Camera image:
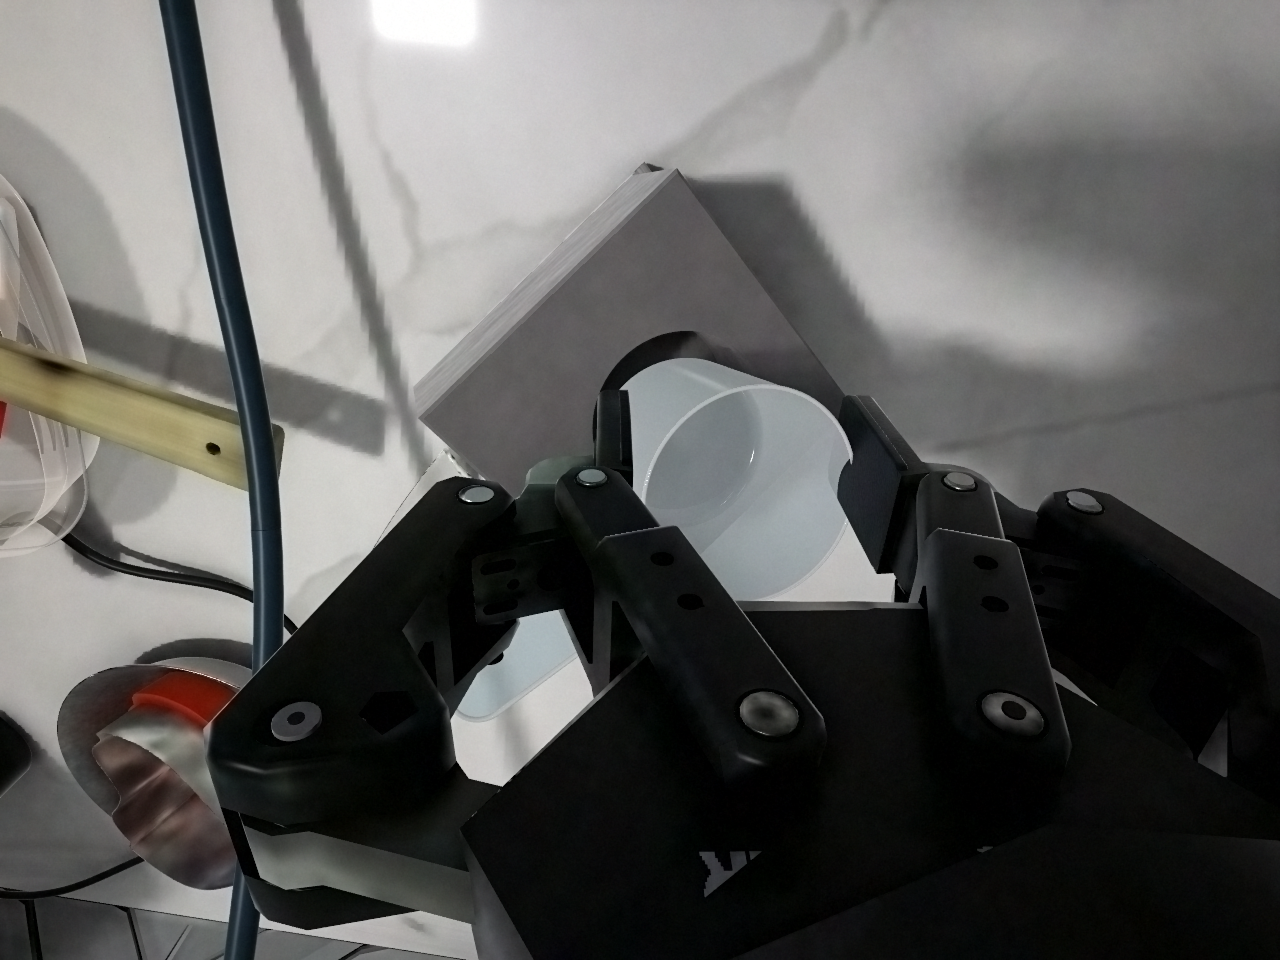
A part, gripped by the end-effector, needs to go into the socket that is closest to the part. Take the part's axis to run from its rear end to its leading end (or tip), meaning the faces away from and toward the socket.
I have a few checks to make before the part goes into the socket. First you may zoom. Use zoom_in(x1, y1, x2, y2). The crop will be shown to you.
zoom_in(440, 240, 850, 650)
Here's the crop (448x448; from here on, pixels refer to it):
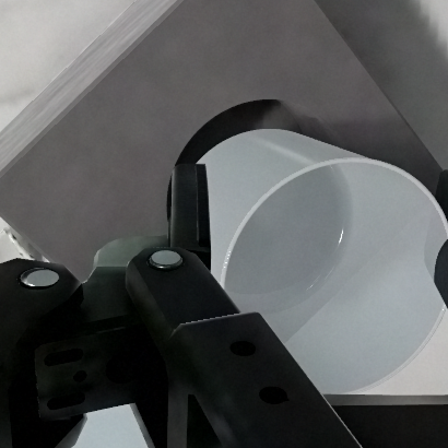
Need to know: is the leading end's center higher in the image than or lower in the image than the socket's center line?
lower
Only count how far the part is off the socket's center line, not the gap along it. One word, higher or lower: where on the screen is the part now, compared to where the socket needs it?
lower
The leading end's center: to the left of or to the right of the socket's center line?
left
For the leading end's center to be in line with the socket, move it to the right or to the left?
right
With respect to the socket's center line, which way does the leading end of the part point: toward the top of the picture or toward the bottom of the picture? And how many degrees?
down, 1 degree
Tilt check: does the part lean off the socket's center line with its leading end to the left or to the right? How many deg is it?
right, 1 degree
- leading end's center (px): (260,222)
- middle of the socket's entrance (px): (263,200)
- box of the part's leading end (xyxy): [170, 129, 346, 309]
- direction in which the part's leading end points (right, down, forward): [-0.27, -0.29, 0.92]
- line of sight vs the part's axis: 24 degrees
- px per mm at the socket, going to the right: 4.0
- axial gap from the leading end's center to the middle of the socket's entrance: 1.4 mm
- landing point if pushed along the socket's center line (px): (258,220)
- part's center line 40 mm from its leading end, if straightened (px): (330,276)
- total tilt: 2 degrees
